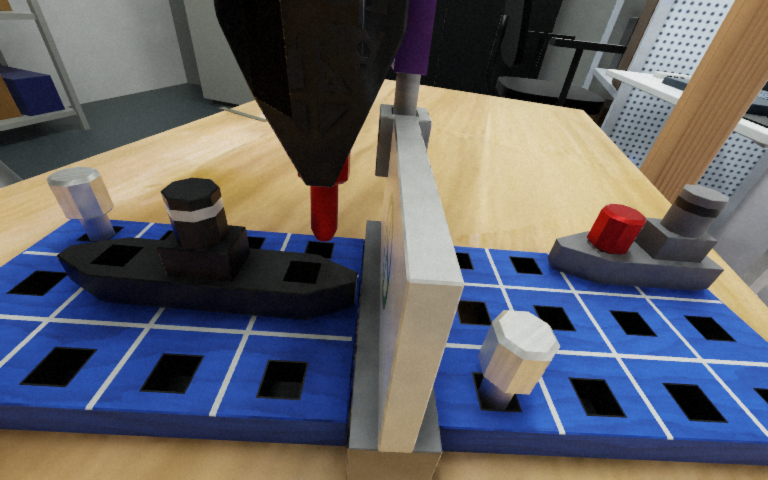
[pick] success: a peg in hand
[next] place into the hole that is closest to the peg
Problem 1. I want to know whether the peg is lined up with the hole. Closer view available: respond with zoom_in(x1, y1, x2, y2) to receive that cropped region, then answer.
zoom_in(240, 150, 390, 300)
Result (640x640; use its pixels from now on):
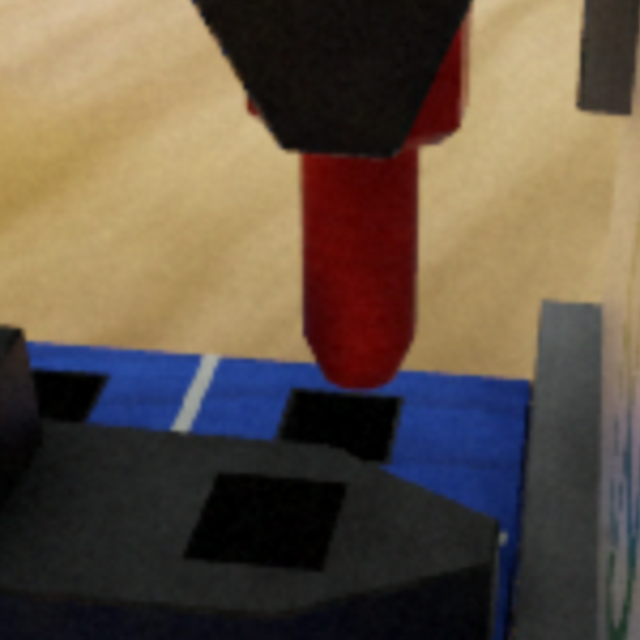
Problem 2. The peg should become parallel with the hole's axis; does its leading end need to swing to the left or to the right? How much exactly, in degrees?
right, 1.2°
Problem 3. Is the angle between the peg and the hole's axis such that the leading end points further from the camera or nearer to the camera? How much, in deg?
nearer, 8.5°
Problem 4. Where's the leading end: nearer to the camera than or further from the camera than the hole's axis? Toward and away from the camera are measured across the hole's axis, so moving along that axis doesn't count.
further
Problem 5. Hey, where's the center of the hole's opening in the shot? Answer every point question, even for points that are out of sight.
(268, 519)
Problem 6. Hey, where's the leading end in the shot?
(359, 377)
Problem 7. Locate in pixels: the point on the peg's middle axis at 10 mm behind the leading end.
(360, 214)
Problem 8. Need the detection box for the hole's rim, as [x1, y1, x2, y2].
[180, 471, 349, 572]
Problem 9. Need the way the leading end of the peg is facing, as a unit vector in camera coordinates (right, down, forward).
[-0.08, 0.89, 0.45]
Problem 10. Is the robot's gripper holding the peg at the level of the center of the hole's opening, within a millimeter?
no
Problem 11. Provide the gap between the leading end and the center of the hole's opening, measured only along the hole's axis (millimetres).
5.6 mm
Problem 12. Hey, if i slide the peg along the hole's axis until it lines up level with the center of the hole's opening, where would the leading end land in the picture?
(360, 452)
